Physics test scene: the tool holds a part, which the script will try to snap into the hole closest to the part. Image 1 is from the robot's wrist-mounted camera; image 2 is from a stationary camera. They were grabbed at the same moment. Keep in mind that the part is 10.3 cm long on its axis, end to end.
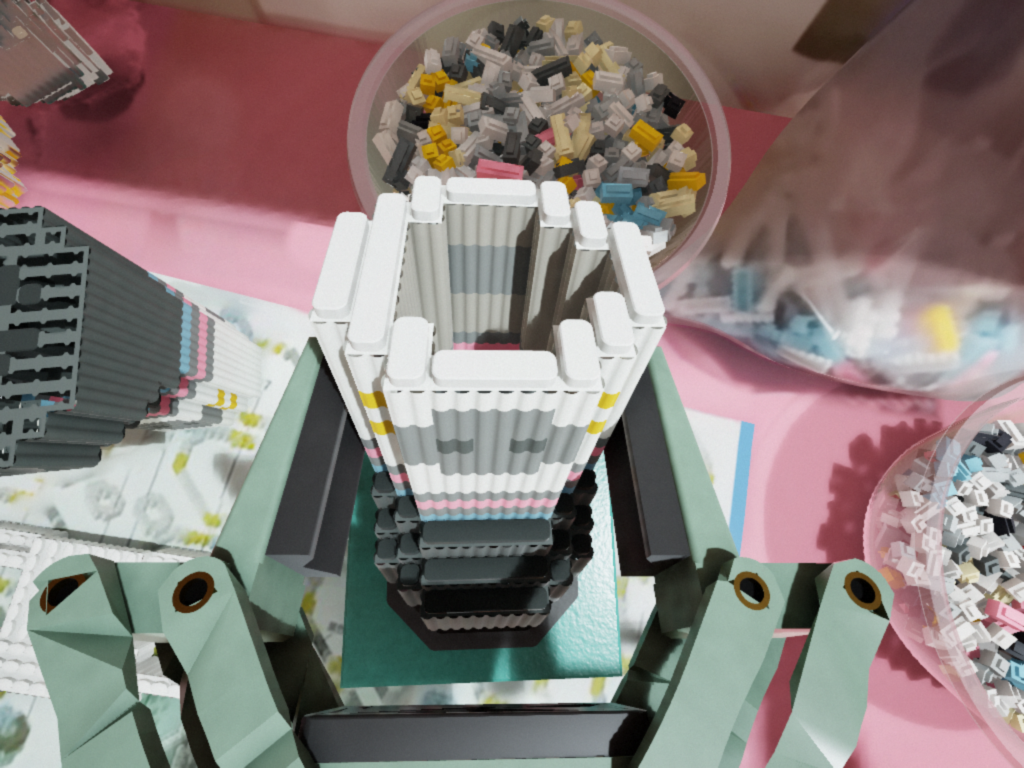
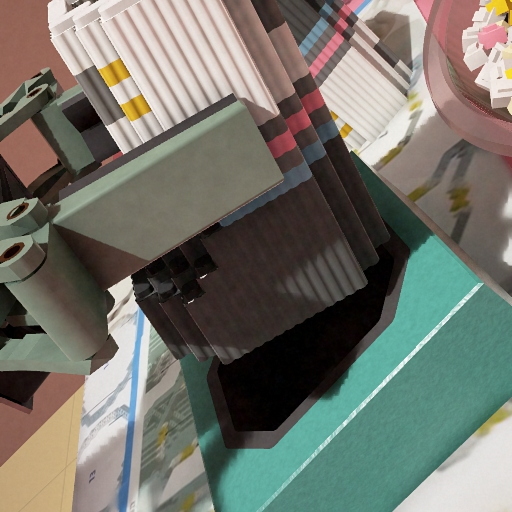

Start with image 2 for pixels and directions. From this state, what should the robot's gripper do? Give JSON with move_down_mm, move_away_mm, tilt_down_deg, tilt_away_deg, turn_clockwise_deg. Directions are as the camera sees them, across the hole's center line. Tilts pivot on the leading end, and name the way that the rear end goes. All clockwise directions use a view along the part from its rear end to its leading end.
{"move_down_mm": 8.3, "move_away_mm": 3.2, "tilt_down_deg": 21, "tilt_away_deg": 8, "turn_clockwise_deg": 0}
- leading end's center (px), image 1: (484, 506)
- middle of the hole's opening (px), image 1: (483, 524)
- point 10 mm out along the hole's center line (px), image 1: (482, 527)
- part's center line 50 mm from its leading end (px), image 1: (487, 445)
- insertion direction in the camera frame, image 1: [-0.05, 0.20, 0.98]
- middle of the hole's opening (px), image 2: (297, 320)
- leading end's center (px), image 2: (268, 272)
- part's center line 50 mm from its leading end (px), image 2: (197, 151)
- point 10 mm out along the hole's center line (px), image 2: (276, 307)
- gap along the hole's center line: 22 mm
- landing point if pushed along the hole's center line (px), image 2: (315, 303)
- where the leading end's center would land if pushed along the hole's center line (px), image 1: (484, 502)
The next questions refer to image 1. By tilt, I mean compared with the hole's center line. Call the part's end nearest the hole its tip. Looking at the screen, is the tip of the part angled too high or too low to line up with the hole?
Too low
